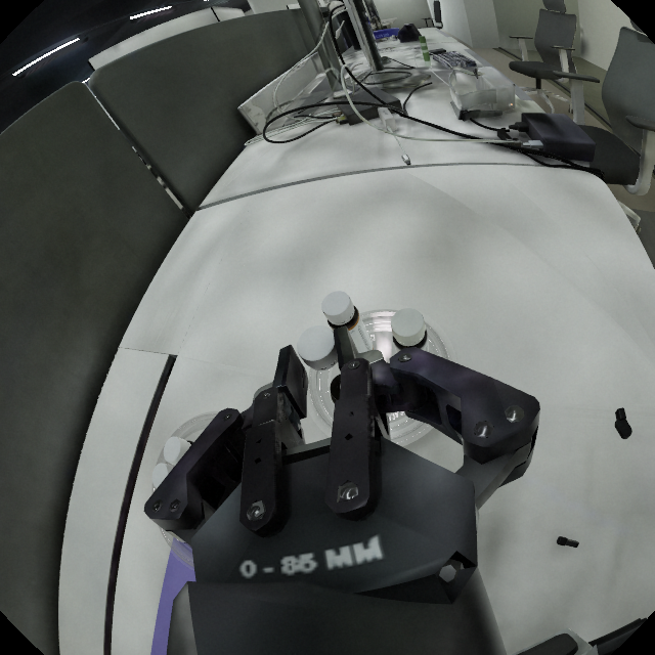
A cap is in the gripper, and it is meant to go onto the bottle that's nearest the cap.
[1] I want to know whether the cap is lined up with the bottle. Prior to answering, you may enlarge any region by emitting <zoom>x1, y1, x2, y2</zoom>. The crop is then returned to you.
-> <zoom>280, 330, 390, 440</zoom>
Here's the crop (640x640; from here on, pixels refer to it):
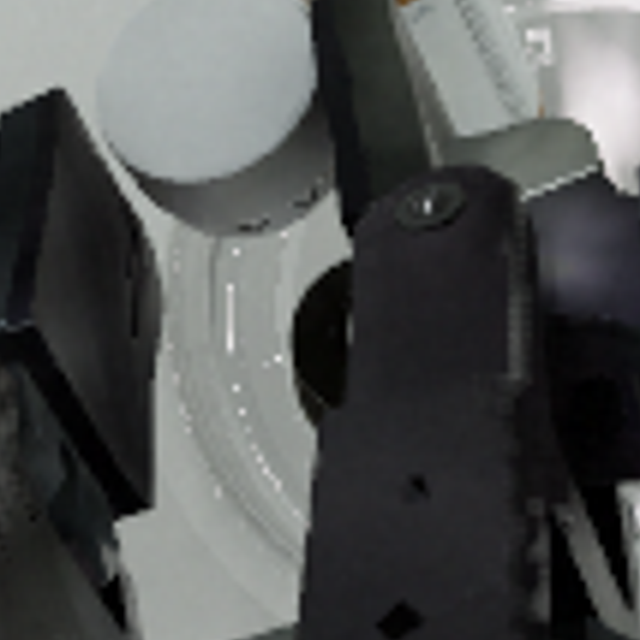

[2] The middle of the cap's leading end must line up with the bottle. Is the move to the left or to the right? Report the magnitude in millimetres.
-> 3 mm right

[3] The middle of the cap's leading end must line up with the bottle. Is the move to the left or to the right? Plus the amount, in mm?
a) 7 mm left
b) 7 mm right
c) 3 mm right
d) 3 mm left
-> c

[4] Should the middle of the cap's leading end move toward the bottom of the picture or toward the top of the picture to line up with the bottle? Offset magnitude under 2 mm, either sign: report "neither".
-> Down

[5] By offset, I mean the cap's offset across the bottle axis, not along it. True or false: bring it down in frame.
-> True

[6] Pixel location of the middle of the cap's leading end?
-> (251, 140)

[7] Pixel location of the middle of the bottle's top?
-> (370, 329)

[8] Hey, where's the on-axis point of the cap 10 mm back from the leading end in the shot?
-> (217, 92)

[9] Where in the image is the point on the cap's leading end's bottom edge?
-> (250, 239)

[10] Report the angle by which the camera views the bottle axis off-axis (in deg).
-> 25.7

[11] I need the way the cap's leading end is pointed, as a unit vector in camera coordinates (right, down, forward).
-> [0.29, 0.51, 0.81]

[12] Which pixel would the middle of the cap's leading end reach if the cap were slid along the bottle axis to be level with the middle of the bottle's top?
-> (340, 253)

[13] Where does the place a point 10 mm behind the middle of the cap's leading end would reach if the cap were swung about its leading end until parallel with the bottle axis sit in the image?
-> (213, 93)

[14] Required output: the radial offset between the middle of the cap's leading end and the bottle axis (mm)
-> 10
